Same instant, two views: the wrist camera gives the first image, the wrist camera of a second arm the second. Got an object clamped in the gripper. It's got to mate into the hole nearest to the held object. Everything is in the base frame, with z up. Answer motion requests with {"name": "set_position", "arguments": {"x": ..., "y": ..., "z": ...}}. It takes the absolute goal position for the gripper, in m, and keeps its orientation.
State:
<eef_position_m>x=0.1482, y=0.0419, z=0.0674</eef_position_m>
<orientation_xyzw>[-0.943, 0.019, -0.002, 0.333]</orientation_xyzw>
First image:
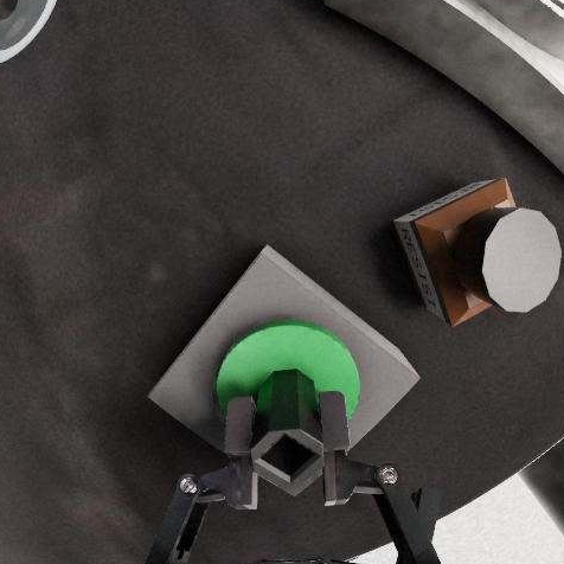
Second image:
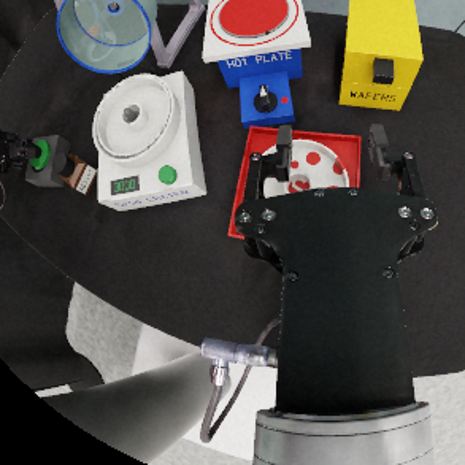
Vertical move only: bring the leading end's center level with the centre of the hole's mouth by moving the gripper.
{"name": "set_position", "arguments": {"x": 0.1482, "y": 0.0419, "z": 0.0631}}
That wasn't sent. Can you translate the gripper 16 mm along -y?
{"name": "set_position", "arguments": {"x": 0.1482, "y": 0.0259, "z": 0.0674}}
